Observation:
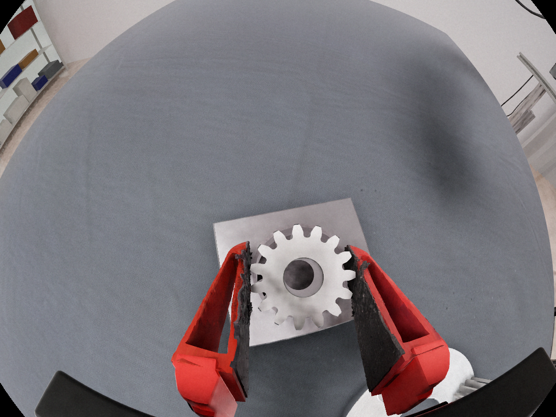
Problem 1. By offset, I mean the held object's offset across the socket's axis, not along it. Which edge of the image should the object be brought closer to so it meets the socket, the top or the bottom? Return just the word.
top
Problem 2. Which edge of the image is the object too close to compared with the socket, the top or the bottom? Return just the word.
bottom
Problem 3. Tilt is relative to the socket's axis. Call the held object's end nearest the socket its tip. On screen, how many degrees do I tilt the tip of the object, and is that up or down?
9°, down
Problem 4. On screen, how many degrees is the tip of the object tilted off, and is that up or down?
9°, up
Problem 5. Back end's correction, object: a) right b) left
a
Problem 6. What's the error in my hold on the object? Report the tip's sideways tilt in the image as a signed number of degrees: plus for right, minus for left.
5°
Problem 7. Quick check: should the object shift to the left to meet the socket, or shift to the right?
It should shift to the right.
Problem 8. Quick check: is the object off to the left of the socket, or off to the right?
It's off to the left.
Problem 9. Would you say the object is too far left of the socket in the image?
Yes
